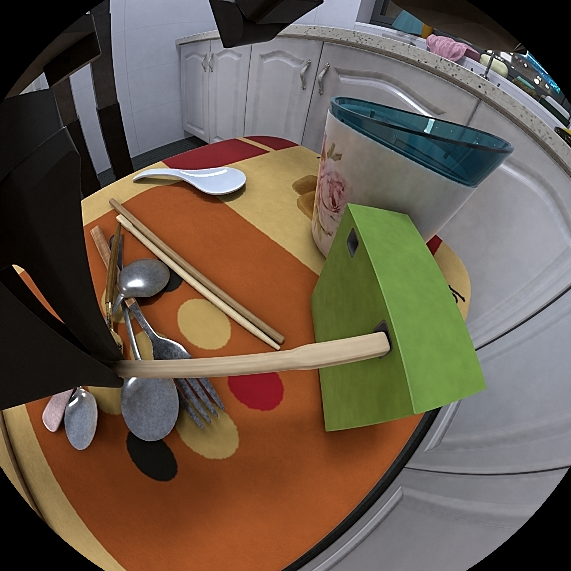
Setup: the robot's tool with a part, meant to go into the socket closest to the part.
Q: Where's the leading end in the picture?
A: x=385, y=343
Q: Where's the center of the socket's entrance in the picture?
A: x=382, y=339
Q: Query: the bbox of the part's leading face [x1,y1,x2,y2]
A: [379, 329, 392, 355]
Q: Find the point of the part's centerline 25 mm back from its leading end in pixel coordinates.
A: x=311, y=356
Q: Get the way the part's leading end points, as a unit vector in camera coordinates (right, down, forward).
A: [0.99, -0.11, 0.06]
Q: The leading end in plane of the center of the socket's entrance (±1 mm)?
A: Yes
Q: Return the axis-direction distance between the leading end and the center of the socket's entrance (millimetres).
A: 0.8
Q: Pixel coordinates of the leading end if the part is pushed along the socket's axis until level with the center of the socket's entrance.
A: x=387, y=342
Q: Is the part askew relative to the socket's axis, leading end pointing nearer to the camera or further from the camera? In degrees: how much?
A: 7 degrees nearer
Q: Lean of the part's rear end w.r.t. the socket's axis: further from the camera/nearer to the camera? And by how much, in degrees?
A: 7 degrees further
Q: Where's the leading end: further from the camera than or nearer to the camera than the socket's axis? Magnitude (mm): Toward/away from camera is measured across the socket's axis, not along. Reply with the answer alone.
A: 3.3 mm nearer
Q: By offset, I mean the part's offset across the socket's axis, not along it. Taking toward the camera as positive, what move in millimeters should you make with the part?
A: -3.3 mm
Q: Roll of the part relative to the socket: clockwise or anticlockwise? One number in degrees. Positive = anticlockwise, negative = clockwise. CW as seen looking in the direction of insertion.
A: 1
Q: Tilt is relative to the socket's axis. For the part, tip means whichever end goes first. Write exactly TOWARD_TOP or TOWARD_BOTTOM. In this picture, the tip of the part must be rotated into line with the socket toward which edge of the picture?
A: TOWARD_BOTTOM
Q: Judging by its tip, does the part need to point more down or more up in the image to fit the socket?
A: down
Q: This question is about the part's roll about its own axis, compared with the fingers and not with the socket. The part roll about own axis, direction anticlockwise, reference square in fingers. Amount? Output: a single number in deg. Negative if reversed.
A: 4
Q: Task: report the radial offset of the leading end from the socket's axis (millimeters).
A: 3.6
